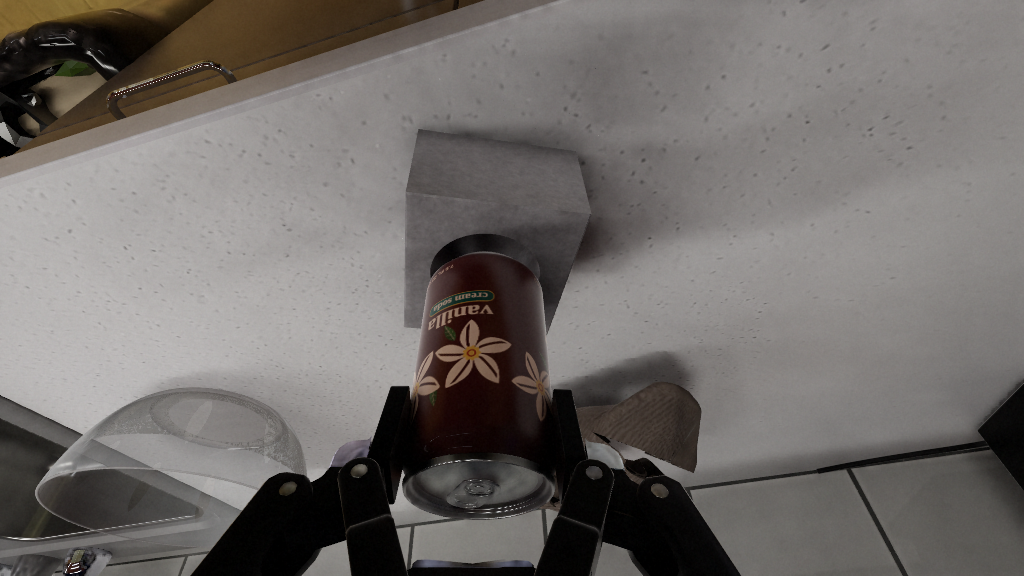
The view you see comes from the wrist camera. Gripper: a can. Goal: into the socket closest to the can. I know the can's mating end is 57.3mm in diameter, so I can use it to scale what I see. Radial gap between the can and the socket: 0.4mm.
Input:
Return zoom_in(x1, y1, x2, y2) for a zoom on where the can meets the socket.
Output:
zoom_in(220, 76, 720, 576)
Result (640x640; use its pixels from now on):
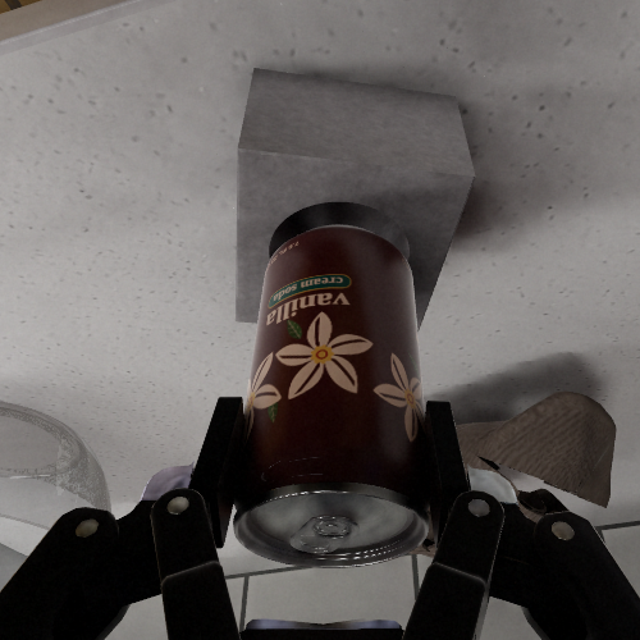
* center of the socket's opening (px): (339, 255)
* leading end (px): (339, 267)
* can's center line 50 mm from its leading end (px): (336, 371)
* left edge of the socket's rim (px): (269, 255)
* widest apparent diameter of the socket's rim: 140 px
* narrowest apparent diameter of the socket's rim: 99 px
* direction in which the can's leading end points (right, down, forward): [-0.02, -0.71, 0.70]
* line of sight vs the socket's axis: 45.0 degrees
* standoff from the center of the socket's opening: 11.2 mm
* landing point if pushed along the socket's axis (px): (339, 247)
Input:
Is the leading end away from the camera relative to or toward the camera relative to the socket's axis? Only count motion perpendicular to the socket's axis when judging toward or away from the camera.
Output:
toward
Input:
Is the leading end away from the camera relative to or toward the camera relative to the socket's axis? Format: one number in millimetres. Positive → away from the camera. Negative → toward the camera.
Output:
-4.4
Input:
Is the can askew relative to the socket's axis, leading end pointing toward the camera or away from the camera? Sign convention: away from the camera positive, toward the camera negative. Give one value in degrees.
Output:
1.2
